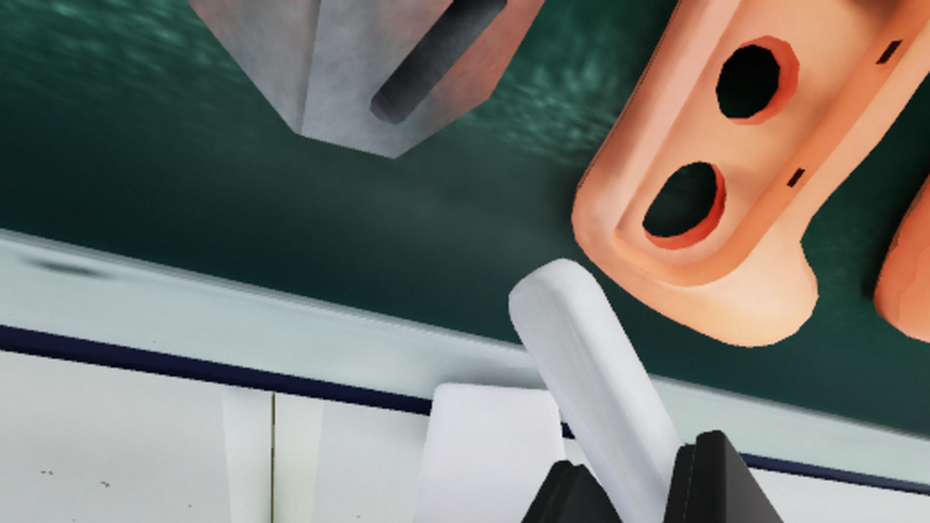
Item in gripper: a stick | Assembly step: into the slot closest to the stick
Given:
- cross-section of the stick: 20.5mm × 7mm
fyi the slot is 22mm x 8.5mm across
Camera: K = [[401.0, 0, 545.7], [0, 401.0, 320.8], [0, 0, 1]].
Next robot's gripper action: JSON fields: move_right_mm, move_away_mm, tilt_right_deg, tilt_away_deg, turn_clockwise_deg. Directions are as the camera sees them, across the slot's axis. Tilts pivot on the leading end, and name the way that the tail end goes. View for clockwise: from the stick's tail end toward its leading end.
{"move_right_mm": 8.3, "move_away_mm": -13.0, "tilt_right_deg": 10, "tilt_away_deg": 2, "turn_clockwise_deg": 42}

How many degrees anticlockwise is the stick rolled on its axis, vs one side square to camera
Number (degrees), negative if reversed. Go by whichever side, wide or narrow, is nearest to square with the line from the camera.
-32

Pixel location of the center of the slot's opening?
(437, 54)

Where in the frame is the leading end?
(532, 272)

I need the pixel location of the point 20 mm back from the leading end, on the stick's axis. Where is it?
(591, 379)

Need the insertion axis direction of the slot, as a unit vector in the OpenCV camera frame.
[-0.62, -0.78, -0.07]

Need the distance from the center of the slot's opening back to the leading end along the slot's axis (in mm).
27

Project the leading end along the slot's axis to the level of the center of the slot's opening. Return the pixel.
(423, 134)

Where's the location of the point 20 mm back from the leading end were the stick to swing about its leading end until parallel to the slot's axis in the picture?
(608, 367)

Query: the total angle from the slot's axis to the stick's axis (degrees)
10
